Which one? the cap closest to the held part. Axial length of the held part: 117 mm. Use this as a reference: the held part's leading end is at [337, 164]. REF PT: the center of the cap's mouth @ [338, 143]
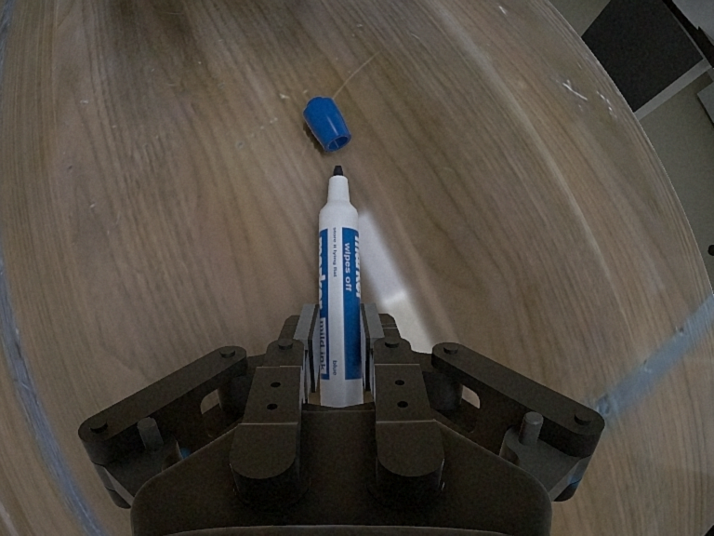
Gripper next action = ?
Swing the held part's back end 24 deg to the right and 11 deg away from the viewer, pivoting on its leading end. Shift the held part 5.6 mm to the right. Then guide it straight in.
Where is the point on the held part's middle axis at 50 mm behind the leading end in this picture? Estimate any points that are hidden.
[337, 263]
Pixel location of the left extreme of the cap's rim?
[328, 148]
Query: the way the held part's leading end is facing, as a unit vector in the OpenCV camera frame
[-0.02, -0.97, 0.22]
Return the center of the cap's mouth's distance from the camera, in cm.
18.8 cm
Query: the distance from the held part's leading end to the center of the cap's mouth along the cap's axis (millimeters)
10.6 mm
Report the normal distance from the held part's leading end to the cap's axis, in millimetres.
5.8 mm
